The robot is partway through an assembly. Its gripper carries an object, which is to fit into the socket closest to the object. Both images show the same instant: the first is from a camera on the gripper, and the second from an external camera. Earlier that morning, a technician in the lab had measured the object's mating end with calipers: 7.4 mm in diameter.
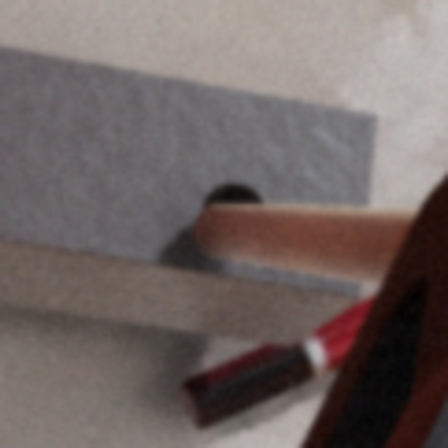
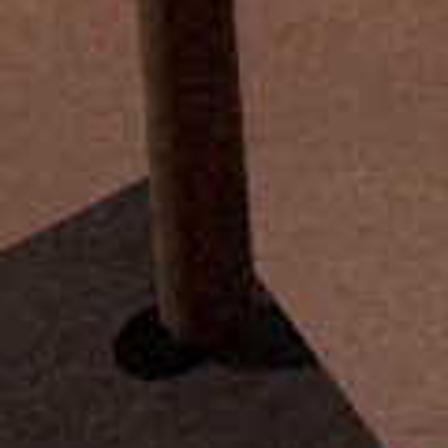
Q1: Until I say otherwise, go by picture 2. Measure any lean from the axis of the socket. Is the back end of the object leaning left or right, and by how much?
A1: Right, 14°
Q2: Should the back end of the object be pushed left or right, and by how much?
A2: Left, 14°
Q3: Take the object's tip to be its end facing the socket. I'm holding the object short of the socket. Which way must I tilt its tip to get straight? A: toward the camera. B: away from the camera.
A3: B
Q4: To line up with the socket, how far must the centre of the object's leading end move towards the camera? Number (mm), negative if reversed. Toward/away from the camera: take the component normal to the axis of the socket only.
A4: -1.7
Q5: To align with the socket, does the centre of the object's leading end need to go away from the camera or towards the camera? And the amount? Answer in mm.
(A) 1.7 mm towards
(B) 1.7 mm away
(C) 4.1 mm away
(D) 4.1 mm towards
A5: B
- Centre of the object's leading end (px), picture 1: (217, 230)
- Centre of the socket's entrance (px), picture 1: (234, 214)
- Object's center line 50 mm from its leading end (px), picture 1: (318, 240)
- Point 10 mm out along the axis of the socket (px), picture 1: (251, 196)
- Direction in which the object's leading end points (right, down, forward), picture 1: [-0.26, 0.08, 0.96]
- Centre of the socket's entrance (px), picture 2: (169, 339)
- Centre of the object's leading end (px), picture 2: (209, 326)
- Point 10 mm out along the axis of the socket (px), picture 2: (132, 243)
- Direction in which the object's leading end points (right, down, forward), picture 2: [0.07, 0.84, 0.54]
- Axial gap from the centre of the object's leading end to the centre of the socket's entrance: 1.2 mm
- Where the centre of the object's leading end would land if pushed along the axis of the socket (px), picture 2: (214, 338)
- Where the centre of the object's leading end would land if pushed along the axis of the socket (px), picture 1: (216, 232)
